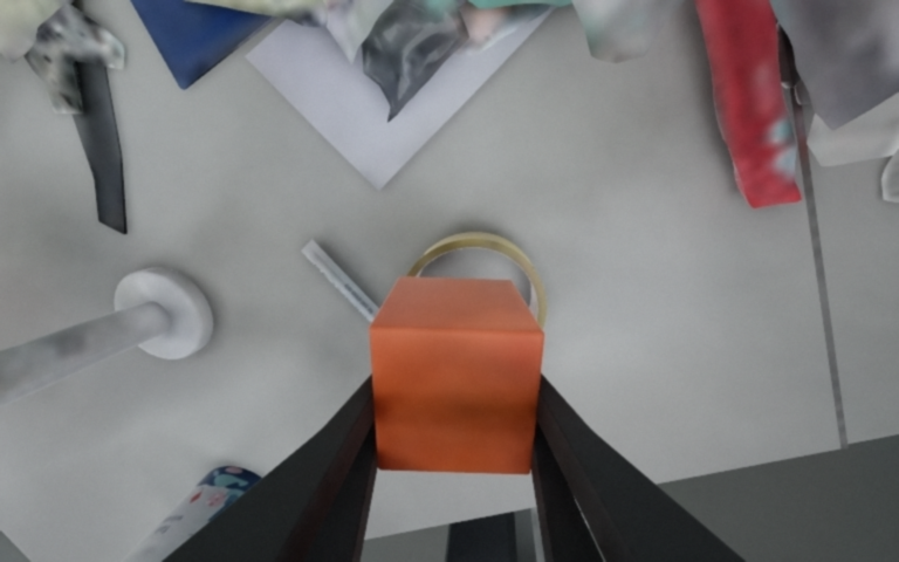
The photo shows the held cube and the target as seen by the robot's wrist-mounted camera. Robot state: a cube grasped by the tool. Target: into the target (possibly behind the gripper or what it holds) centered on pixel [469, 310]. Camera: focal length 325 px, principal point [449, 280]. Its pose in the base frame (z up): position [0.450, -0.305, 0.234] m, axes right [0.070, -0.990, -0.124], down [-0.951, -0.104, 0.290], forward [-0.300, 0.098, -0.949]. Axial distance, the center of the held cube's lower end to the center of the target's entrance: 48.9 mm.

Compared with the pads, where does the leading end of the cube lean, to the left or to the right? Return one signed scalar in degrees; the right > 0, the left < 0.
0
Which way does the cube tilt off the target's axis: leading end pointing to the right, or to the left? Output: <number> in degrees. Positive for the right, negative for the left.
-6
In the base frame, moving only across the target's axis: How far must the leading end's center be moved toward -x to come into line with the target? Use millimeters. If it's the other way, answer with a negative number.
9.0
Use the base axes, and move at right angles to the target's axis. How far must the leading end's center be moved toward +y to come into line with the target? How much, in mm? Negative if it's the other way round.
-4.5
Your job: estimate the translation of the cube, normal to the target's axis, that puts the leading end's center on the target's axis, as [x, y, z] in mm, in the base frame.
[-9.0, -4.5, 0.0]
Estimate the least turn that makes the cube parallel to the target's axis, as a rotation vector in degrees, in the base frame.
[-6, 0, 0]
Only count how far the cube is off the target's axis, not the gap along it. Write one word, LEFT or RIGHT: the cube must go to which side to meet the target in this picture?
RIGHT
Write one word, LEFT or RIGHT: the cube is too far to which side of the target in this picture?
LEFT
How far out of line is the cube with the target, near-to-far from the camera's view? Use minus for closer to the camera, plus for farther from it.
-8.4 mm
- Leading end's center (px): [453, 332]
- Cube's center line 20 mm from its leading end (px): [453, 356]
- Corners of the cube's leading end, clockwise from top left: [396, 275], [513, 278], [505, 383], [399, 380]
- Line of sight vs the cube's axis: 26°
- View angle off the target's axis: 22°
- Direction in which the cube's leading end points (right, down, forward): [0.02, -0.29, 0.96]
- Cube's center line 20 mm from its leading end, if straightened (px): [447, 355]
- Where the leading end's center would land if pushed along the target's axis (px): [463, 295]
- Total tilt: 6°
